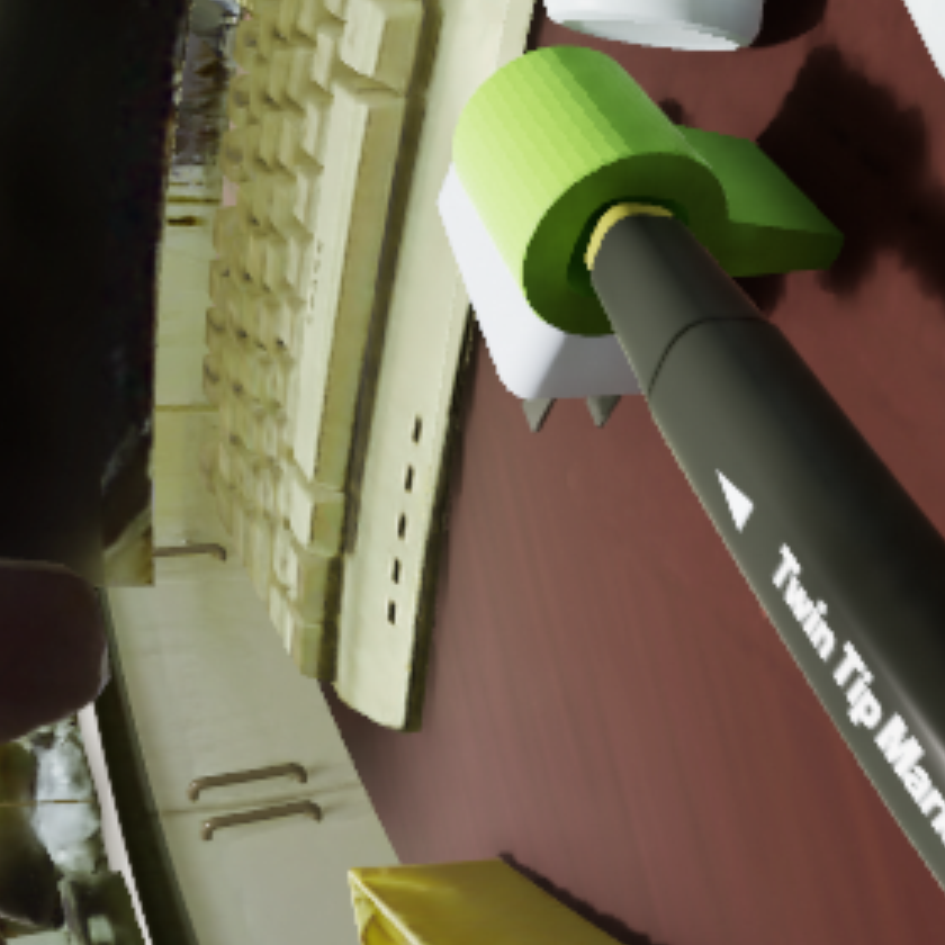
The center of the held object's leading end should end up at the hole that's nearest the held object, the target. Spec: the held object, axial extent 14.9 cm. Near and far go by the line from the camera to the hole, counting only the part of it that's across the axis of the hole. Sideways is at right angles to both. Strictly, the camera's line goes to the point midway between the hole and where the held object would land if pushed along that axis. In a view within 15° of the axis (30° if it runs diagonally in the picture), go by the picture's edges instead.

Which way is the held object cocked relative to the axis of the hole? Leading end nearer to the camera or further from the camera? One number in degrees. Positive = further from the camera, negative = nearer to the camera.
4

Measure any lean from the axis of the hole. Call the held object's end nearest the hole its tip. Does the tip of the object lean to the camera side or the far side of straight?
It leans to the far side, by 4°.

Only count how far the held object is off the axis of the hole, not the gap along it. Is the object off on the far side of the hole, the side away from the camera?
No

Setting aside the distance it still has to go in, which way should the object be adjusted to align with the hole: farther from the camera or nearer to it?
Farther

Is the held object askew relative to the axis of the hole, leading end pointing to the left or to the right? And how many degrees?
right, 2 deg

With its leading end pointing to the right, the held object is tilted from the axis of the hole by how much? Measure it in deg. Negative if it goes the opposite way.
2
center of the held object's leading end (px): (629, 239)
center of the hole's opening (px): (628, 249)
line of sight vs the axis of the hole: 46 deg
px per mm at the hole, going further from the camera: 5.5
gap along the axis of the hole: 1.2 mm
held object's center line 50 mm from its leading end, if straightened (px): (854, 538)
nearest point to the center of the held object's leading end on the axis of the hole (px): (632, 254)
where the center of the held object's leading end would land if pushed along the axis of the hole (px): (625, 233)
